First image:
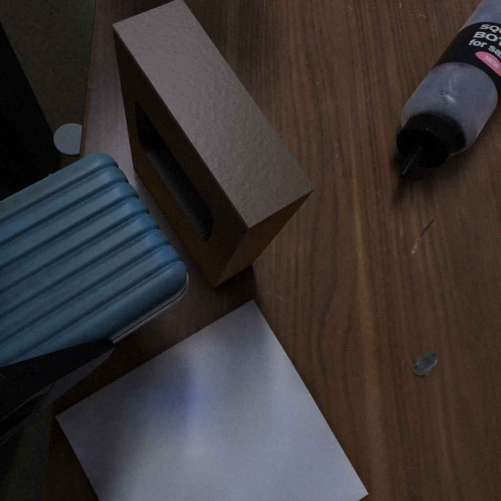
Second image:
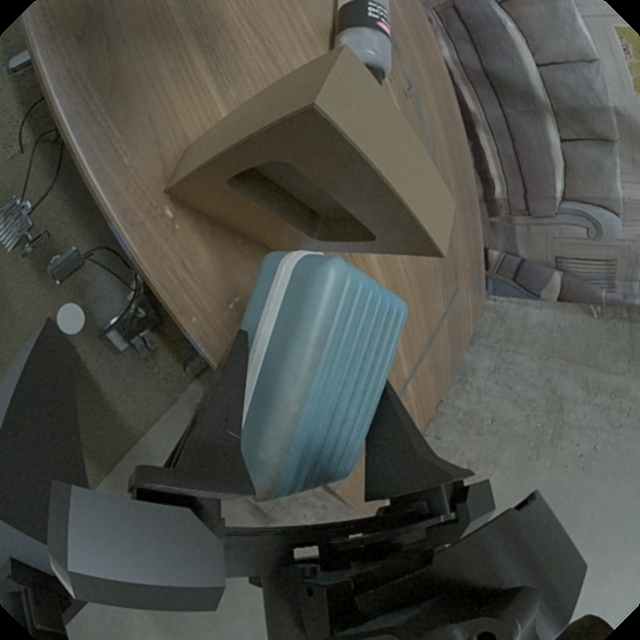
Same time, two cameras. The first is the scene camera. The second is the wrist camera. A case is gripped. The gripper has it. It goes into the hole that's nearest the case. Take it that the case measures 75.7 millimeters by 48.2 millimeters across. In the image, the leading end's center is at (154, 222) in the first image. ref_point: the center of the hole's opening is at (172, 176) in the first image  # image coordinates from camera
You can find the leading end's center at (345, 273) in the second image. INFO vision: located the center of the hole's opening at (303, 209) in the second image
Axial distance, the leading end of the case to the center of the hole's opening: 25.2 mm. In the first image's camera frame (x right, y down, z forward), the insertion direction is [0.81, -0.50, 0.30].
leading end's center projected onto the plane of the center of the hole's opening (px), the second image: (358, 229)
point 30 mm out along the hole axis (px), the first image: (123, 202)
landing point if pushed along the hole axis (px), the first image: (198, 198)
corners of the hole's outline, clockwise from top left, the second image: (220, 181), (280, 155), (382, 242), (317, 242)
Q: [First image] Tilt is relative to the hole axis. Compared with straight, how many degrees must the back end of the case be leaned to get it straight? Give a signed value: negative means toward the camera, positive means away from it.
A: -1.9°
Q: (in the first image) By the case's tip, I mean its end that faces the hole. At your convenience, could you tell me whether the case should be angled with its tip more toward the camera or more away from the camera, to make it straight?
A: Away
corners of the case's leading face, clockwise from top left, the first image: (113, 153), (192, 269), (189, 283), (123, 184)
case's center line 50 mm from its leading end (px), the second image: (314, 368)
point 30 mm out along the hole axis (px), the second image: (285, 262)
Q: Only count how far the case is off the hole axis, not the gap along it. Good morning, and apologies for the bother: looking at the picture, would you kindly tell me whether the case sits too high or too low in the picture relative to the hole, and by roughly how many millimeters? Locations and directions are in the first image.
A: Too low, by 16.2 mm
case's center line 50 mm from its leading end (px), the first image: (59, 279)
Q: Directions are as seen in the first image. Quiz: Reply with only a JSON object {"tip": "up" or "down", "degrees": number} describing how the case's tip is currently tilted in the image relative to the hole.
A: {"tip": "up", "degrees": 1.9}
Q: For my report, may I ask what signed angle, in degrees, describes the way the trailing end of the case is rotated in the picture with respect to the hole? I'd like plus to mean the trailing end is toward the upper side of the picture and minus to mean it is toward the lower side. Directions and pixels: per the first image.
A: -1.9°
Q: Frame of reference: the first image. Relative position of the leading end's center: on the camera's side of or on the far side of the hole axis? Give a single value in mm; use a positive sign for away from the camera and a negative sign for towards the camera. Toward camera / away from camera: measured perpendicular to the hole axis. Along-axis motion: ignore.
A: -25.6
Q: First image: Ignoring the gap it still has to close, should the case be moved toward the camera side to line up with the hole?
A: No
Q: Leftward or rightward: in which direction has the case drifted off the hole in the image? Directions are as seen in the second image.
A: Rightward
